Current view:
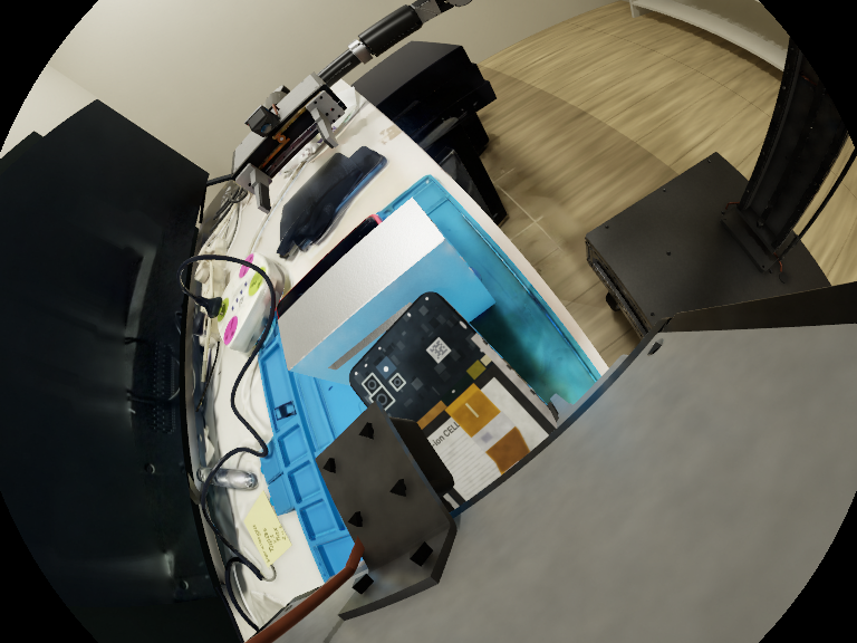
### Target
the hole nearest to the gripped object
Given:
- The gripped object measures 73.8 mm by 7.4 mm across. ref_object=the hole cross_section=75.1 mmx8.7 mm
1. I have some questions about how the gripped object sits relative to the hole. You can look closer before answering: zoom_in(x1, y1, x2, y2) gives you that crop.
zoom_in(180, 170, 630, 620)
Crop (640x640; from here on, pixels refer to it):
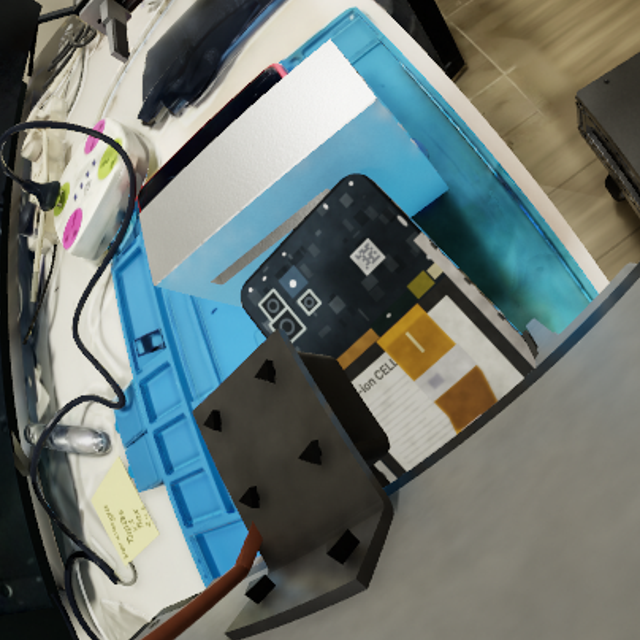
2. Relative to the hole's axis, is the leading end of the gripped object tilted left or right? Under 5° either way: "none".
Left
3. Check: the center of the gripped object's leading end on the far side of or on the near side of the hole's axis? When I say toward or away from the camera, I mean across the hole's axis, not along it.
Near side
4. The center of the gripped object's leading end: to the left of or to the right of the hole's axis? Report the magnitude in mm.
Right, 10.8 mm
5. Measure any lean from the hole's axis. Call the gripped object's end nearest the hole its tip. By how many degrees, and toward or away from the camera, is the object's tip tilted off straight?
10 degrees, toward the camera.
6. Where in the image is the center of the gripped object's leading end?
[294, 233]
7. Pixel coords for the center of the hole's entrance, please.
[269, 240]
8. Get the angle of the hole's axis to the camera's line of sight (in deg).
57°
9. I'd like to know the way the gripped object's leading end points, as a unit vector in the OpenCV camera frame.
[-0.65, -0.69, 0.31]
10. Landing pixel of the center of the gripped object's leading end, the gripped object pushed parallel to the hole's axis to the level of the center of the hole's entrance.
[279, 200]
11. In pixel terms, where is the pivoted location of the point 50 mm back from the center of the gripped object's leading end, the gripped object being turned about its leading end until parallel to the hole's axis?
[346, 343]
